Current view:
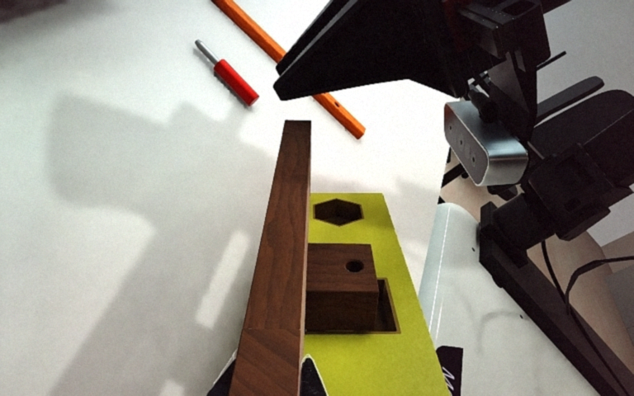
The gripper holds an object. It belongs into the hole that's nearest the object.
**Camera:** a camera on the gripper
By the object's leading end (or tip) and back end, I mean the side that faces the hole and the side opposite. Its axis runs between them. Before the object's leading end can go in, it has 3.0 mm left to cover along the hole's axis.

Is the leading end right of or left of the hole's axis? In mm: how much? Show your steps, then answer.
Leading end at (331, 303), hole at (348, 303)
Gap along the axis ≈ 3.0 mm
Pushed straight in, it lands at (331, 308)
Its miss has a component of 17.0 px left
Scale that way ≈ 2.42 px/mm
Offset = 17.0 / 2.42 = 7.0 mm
=> 7.0 mm left

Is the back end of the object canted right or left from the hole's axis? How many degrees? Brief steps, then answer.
Leading end at (331, 303)
50 mm back along its center line: (336, 198)
If it were straight, that would be at (334, 194)
The difference has a component of 2.2 px right
At about 2.88 px/mm, that's 2.2 / 2.88 = 0.8 mm
Its back end leans asin(0.8 / 50) = 1° that way, so its leading end points left
=> 1 degree right

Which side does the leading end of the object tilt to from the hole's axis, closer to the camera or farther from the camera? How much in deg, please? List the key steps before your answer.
Leading end at (331, 303)
50 mm back along its center line: (336, 198)
If it were straight, that would be at (334, 194)
The difference has a component of 3.8 px closer to the camera
At about 1.33 px/mm, that's 3.8 / 1.33 = 2.9 mm
Its back end leans asin(2.9 / 50) = 3° that way, so its leading end points farther from the camera
=> 3 degrees farther

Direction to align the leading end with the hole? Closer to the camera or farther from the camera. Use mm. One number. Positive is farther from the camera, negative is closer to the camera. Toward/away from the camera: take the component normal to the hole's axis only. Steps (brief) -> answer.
Leading end at (331, 303), hole at (348, 303)
Gap along the axis ≈ 3.0 mm
Pushed straight in, it lands at (331, 308)
Its miss has a component of 6.2 px closer to the camera
Scale that way ≈ 1.69 px/mm
Offset = 6.2 / 1.69 = 3.7 mm
=> +3.7
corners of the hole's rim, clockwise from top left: (306, 279), (384, 279), (396, 331), (305, 331)
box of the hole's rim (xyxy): [305, 279, 396, 331]
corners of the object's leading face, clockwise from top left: (293, 278), (367, 280), (374, 330), (289, 329)
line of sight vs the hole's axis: 48 degrees
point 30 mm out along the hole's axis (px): (351, 243)
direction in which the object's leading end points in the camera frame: [-0.02, 0.86, 0.52]
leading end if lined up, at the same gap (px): (348, 297)
